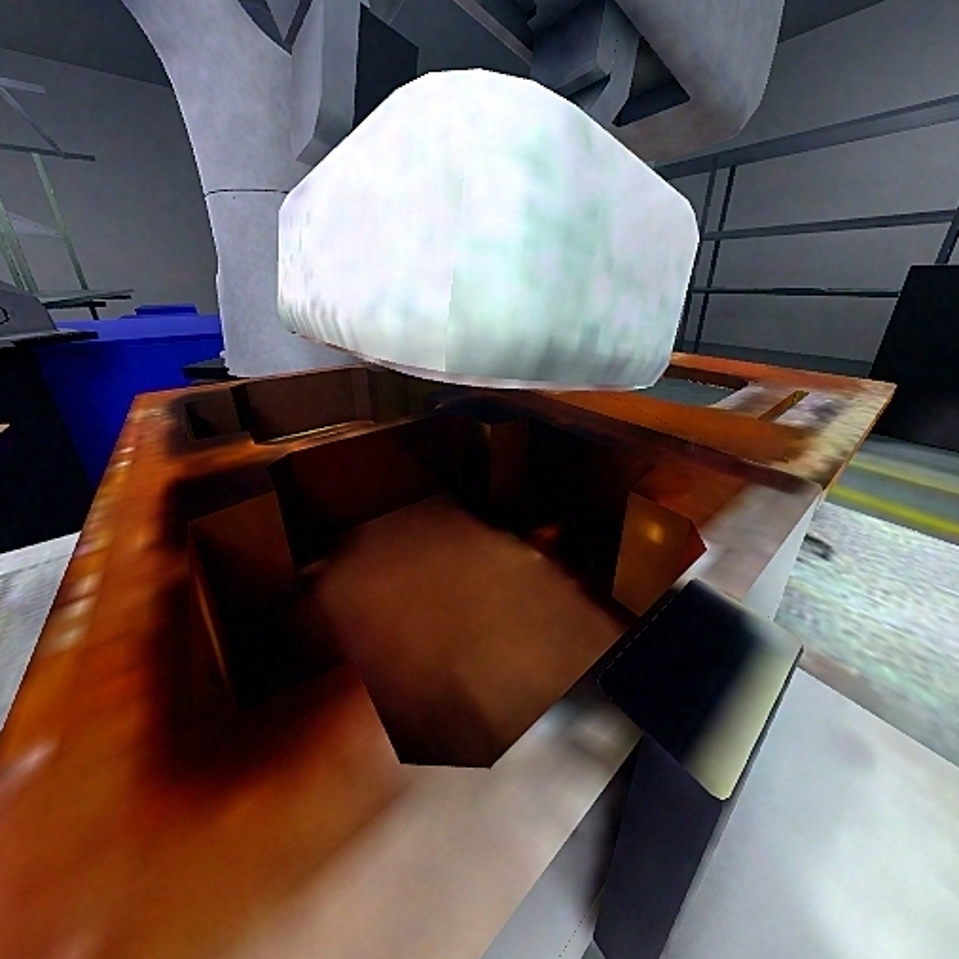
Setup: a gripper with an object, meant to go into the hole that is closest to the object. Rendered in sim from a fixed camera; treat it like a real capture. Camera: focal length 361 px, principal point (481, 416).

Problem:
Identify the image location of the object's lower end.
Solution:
(445, 359)
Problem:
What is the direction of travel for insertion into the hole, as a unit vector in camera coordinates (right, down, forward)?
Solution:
[0.00, 0.94, 0.35]
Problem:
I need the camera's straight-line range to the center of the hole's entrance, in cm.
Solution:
8.1 cm
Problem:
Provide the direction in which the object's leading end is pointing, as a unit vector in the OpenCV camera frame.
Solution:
[-0.13, 0.97, 0.21]
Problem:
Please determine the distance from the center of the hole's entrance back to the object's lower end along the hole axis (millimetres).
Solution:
26.9
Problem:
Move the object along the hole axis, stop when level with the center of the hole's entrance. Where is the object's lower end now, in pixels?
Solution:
(449, 468)
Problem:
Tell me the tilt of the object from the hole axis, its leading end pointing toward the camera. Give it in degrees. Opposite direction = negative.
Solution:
7.5
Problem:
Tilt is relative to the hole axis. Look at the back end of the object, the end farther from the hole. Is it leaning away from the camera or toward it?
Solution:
Away
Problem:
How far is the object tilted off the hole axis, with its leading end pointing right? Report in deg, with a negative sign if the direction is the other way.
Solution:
-8.6
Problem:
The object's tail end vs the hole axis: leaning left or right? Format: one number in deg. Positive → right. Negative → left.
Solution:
8.6
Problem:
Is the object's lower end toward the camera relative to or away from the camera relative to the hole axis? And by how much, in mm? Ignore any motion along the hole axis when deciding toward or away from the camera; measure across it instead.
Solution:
9.7 mm away
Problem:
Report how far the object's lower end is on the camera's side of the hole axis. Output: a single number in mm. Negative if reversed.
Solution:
-9.7
